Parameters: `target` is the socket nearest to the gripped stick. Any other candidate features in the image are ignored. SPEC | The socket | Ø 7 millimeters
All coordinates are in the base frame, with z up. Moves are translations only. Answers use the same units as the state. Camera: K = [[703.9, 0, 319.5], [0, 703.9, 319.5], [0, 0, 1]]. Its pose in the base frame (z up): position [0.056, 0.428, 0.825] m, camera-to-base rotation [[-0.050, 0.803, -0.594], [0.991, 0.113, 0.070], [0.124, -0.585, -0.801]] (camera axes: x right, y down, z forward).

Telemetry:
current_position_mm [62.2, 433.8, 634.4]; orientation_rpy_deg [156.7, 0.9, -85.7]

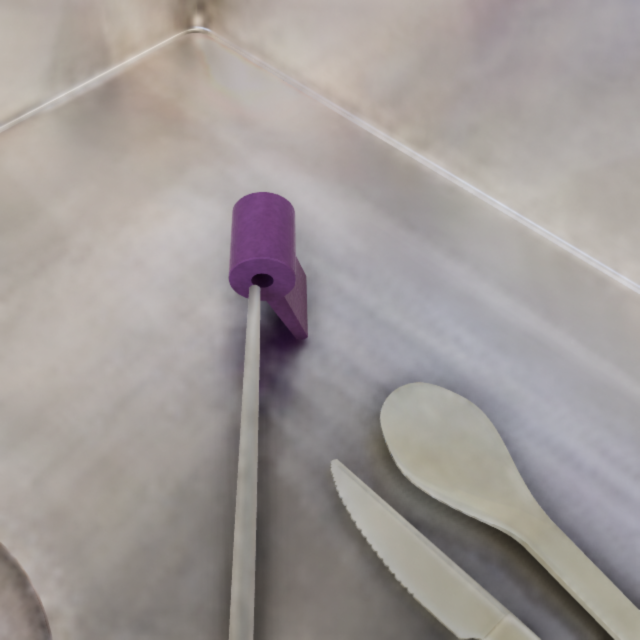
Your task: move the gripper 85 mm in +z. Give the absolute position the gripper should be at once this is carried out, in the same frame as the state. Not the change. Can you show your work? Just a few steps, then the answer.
Now at [62.2, 433.8, 634.4]
Move by [0.0, 0.0, 85.0]
x: 62.2 + 0.0 = 62.2
y: 433.8 + 0.0 = 433.8
z: 634.4 + 85.0 = 719.4
Answer: [62.2, 433.8, 719.4]
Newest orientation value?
[156.7, 0.9, -85.7]
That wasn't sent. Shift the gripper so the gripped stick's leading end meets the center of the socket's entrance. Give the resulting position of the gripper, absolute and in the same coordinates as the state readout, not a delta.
[60.9, 436.0, 636.3]
